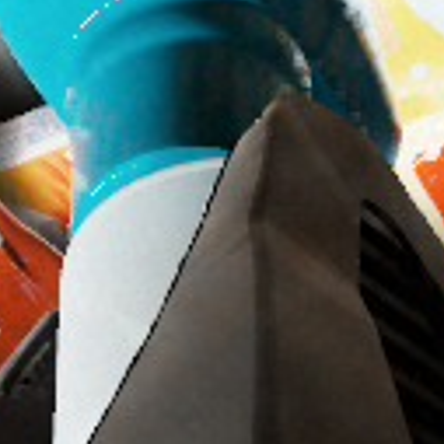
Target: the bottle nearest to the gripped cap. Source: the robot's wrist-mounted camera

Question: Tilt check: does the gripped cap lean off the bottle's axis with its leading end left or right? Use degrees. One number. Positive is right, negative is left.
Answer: -2
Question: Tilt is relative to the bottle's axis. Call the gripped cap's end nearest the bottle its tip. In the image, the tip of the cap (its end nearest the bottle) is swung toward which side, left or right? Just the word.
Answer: left
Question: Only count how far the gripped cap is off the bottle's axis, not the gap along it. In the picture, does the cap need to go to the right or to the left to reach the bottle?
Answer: It needs to go to the left.
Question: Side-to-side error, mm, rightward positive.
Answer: 3.1 mm
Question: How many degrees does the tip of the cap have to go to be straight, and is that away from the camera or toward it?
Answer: 4°, away from the camera
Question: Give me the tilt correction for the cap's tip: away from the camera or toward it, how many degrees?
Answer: Away from the camera, 4°
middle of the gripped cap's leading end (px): [223, 276]
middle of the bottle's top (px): [191, 251]
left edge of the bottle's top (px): [68, 255]
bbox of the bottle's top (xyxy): [68, 152, 316, 339]
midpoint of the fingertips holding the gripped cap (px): [187, 250]
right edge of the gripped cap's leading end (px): [387, 267]
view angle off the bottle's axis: 41°
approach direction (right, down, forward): [0.05, -0.61, 0.79]
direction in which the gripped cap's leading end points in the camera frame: [0.01, -0.66, 0.75]
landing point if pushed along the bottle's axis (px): [221, 253]
